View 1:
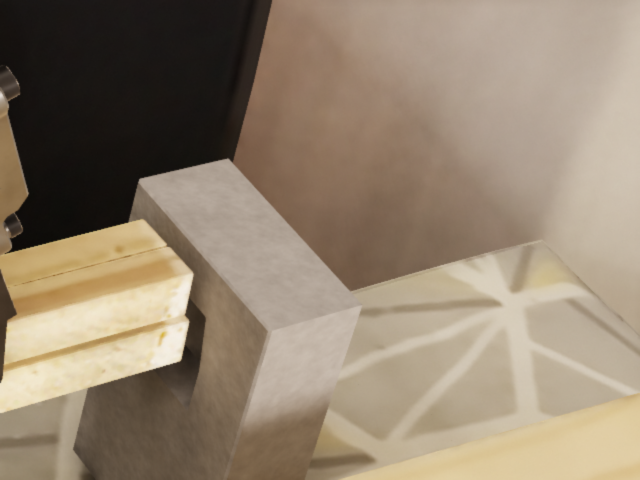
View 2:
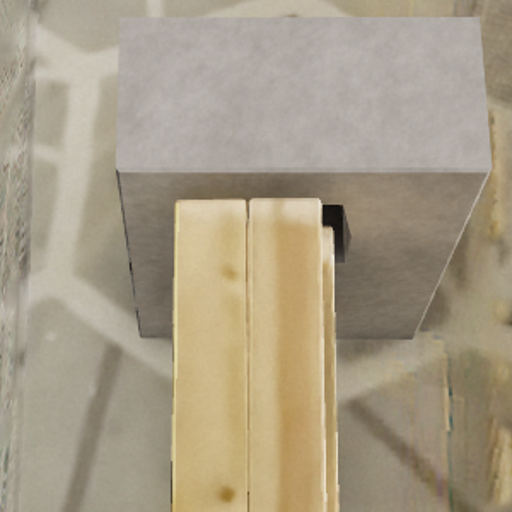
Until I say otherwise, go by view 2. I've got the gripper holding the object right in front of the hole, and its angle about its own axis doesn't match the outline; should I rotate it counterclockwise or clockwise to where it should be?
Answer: Rotate it 3° clockwise.
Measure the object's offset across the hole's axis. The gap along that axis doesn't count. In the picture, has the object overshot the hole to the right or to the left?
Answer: It has overshot to the left.
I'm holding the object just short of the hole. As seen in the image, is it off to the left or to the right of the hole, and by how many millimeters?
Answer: To the left, 2.2 mm
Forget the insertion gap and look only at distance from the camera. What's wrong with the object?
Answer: Too close to the camera.
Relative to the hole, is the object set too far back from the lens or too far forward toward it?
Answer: Too far forward toward the lens, 12.7 mm.
